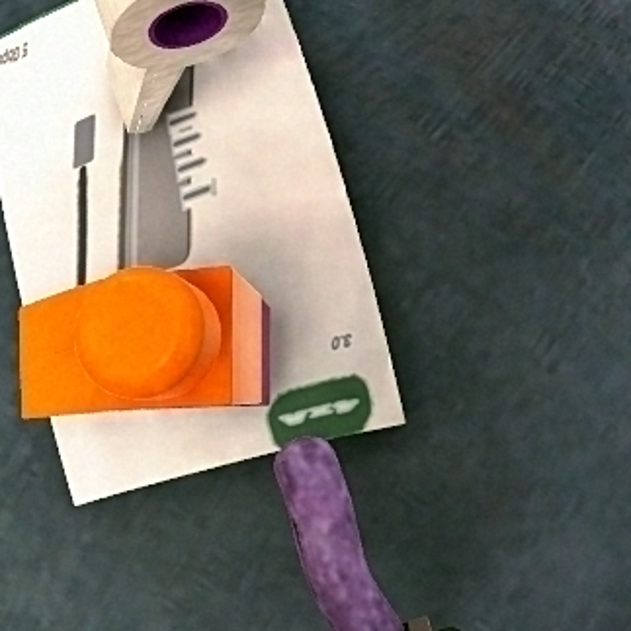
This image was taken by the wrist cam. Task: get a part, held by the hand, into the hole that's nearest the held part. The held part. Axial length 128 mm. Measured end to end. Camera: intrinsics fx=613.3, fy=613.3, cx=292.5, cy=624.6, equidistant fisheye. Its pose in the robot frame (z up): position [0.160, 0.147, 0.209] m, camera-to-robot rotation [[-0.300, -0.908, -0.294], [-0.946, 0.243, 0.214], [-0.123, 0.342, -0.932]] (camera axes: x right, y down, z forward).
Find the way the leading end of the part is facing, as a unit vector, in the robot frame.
[1.00, 0.00, 0.01]
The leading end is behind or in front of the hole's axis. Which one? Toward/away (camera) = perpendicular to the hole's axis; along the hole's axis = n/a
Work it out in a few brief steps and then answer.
Leading end at (298, 437), hole at (188, 25)
Gap along the axis ≈ 114.9 mm
Pushed straight in, it lands at (161, 44)
Its miss has a component of 9.6 px away from the viewer
Scale that way ≈ 2.12 px/mm
Offset = 9.6 / 2.12 = 4.5 mm
Final answer: Behind
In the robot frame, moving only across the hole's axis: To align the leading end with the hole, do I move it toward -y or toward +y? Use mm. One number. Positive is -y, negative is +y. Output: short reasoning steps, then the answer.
Move to the right ≈ 7.9 mm, along [0.00, -1.00, -0.10]
Move away from the viewer ≈ -4.5 mm, along [0.00, 0.10, -1.00]
y: 7.9 × -1.0 + -4.5 × 0.1 = -8.4 mm
Final answer: 8.4
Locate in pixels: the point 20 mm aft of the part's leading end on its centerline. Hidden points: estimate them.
(323, 518)
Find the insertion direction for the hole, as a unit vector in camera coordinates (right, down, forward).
[-0.30, -0.91, -0.29]
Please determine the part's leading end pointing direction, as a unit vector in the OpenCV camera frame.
[-0.30, -0.90, -0.31]
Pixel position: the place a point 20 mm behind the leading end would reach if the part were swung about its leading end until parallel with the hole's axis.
(323, 518)
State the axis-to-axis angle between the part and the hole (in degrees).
1
